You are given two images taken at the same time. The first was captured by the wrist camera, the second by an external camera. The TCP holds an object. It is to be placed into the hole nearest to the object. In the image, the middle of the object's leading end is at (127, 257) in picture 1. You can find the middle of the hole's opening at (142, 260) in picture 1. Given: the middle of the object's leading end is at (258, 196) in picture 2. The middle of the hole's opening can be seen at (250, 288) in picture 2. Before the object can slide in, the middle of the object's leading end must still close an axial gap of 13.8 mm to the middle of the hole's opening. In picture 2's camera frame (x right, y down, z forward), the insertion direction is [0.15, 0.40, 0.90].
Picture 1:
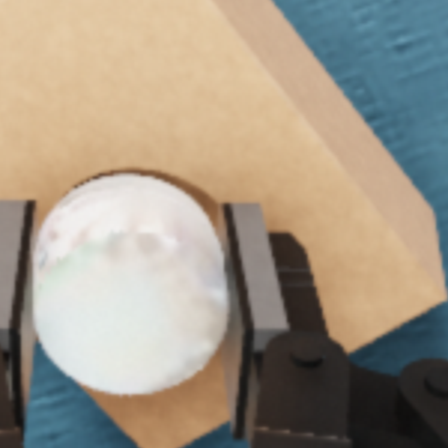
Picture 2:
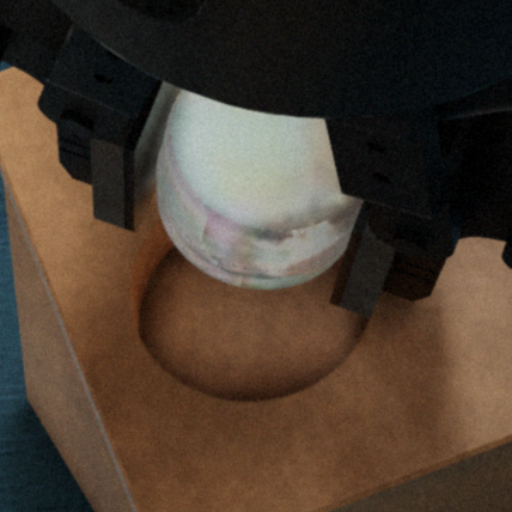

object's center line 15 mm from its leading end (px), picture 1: (130, 301)
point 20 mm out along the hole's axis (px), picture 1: (126, 320)
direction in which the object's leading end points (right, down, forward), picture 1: [-0.08, -0.43, 0.90]
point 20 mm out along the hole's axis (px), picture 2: (240, 229)
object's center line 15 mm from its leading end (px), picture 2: (270, 149)
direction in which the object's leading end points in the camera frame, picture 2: [-0.04, 0.39, 0.92]
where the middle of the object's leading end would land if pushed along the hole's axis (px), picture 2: (264, 237)
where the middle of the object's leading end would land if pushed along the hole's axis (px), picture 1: (139, 218)
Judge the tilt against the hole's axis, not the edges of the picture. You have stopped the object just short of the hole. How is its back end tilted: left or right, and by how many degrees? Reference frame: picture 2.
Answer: Right, 10.7°
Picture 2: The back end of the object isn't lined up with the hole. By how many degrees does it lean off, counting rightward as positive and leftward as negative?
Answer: +10.7°
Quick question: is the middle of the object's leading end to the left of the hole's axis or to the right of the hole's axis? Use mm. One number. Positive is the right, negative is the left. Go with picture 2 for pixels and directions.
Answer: 3.5
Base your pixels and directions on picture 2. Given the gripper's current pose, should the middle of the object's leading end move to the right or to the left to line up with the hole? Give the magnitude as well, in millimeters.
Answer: left, 3.5 mm
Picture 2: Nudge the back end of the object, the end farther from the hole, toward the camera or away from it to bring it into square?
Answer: Away from it
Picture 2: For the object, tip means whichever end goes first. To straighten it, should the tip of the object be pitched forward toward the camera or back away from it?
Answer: The tip should be pitched forward toward the camera.
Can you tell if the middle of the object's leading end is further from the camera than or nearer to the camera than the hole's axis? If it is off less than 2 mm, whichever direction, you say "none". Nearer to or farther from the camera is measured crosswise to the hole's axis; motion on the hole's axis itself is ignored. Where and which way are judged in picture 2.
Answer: further
